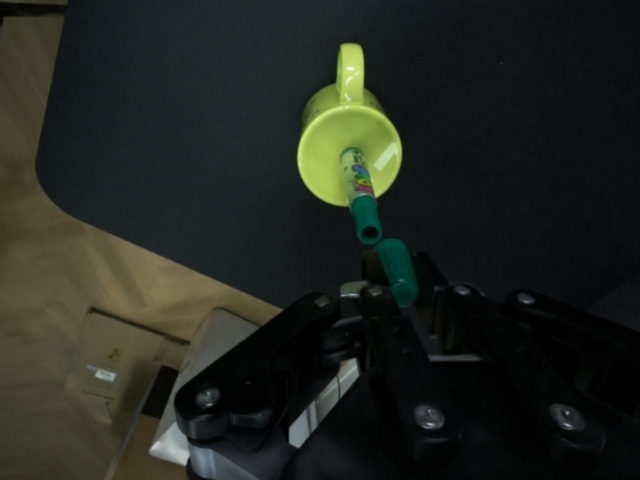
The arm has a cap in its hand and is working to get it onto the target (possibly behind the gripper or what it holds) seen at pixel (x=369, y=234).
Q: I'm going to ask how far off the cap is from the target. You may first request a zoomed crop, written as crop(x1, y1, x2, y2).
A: crop(320, 200, 440, 320)
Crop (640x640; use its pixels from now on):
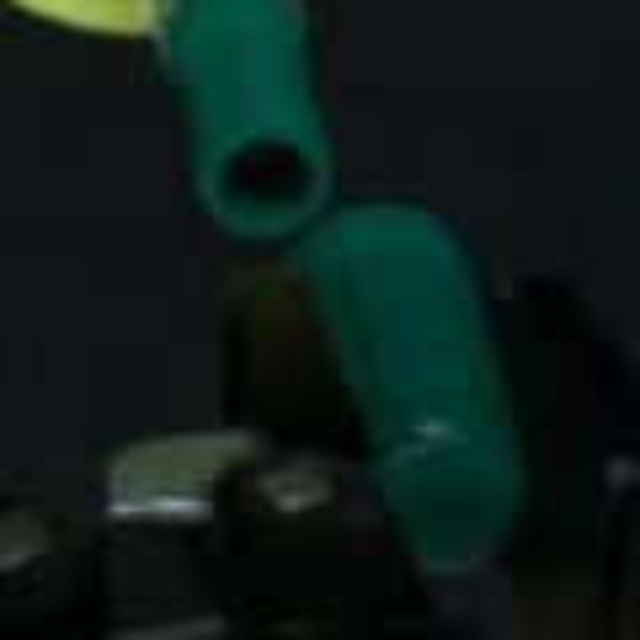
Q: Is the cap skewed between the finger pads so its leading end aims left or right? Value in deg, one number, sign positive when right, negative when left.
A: 1
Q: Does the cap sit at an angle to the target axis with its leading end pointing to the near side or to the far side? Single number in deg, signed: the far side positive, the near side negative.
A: 4
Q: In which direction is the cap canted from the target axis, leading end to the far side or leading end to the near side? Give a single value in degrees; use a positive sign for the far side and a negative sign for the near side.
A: 4
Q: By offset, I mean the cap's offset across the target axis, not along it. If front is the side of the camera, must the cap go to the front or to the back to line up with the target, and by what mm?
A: To the front, 2.9 mm.
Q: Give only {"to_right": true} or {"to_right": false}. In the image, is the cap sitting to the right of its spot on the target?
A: {"to_right": true}
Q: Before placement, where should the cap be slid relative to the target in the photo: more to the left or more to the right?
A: It should be slid more to the left.
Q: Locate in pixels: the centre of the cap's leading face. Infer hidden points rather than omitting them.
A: (370, 288)
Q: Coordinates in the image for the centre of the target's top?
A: (266, 183)
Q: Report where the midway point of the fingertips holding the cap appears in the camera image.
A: (380, 385)
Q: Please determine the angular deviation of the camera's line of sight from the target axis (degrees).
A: 32°
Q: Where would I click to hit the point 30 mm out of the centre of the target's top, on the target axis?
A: (309, 366)
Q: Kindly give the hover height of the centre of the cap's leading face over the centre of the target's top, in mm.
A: 17.1 mm
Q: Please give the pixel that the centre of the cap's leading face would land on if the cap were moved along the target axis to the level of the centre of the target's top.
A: (341, 189)
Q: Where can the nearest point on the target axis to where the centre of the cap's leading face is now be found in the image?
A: (289, 281)
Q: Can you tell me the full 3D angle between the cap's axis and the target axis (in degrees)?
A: 4°
